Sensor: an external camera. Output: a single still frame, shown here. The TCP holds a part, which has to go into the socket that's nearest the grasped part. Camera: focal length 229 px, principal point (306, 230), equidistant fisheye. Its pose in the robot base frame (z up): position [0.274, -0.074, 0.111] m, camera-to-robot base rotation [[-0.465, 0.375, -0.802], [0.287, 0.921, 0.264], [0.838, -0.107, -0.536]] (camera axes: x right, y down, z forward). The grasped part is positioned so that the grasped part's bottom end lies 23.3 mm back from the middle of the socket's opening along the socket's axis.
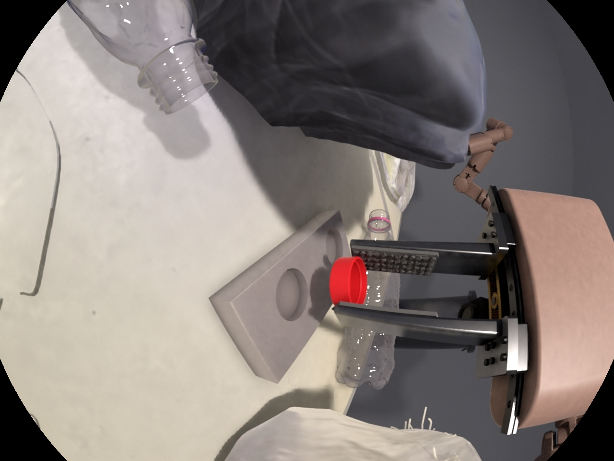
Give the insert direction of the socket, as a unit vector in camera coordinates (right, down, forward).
[-0.84, 0.11, 0.54]
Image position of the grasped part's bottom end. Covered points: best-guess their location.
(340, 283)
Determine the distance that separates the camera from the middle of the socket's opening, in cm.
13.4 cm
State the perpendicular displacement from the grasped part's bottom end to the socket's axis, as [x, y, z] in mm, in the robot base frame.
[15.6, -1.9, 0.0]
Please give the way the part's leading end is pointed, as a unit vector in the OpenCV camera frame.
[-0.84, 0.09, 0.54]
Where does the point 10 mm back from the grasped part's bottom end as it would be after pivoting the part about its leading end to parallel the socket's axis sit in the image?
(356, 283)
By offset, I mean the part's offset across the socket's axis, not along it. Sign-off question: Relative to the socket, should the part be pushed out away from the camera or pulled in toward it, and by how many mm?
In toward the camera, 14 mm
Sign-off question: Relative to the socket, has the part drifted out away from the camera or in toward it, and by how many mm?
Out away from the camera, 14 mm
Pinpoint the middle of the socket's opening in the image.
(293, 294)
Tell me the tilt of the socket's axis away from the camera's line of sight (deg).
54°
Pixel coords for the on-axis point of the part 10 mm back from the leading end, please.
(356, 283)
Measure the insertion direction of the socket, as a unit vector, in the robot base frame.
[0.00, 0.00, -1.00]
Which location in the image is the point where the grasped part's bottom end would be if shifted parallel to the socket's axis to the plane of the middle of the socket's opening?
(306, 283)
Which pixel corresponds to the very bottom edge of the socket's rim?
(292, 321)
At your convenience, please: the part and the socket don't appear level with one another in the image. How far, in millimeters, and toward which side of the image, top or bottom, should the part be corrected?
Toward the bottom, 7 mm
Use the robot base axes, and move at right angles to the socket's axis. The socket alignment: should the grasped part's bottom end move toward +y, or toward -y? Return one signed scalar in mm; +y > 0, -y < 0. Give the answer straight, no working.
-2
